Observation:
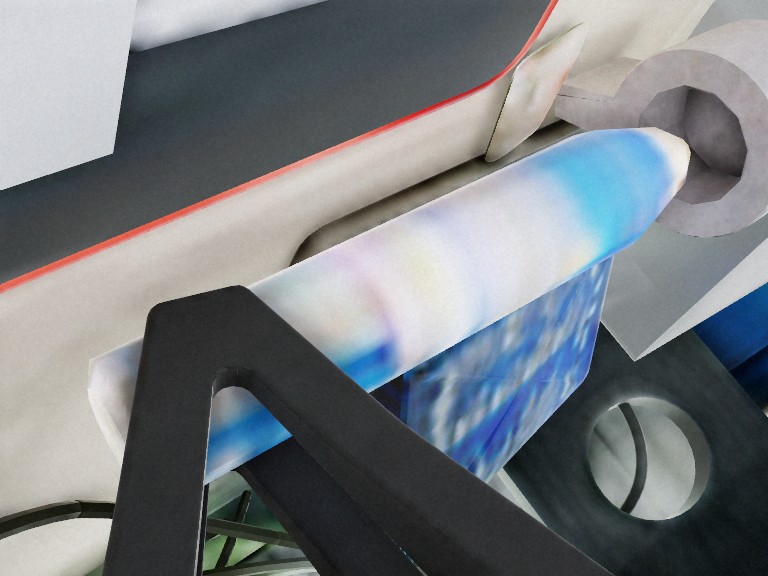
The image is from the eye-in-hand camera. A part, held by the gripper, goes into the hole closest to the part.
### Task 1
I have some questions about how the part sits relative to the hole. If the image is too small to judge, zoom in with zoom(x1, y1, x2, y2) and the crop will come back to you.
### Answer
zoom(308, 0, 768, 460)
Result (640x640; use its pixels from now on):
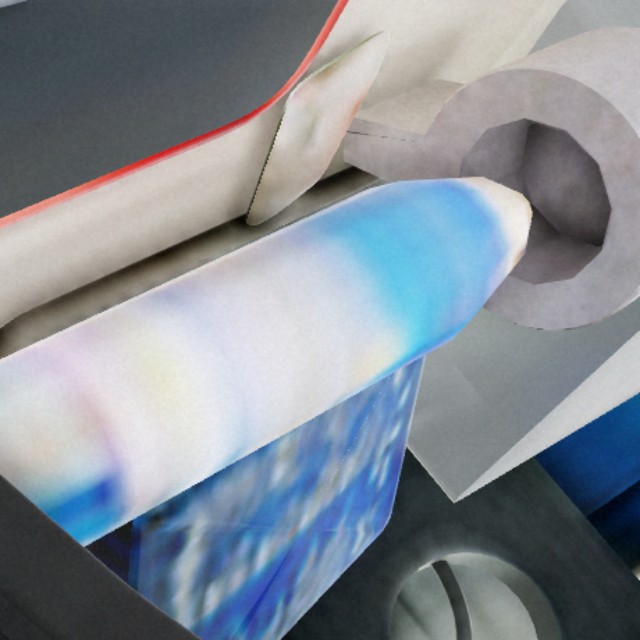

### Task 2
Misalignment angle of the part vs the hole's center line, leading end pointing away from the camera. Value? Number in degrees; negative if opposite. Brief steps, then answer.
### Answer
Leading end at (515, 210)
50 mm back along its center line: (263, 338)
If it were straight, that would be at (296, 327)
The difference has a component of 36.6 px away from the camera
At about 5.36 px/mm, that's 36.6 / 5.36 = 6.8 mm
Its tail end leans asin(6.8 / 50) = 8° that way, so its leading end points towards the camera
Final answer: -8
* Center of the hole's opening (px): (529, 203)
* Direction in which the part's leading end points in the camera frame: [0.80, -0.40, 0.44]
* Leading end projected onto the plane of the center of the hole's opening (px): (528, 203)
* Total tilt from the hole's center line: 8°
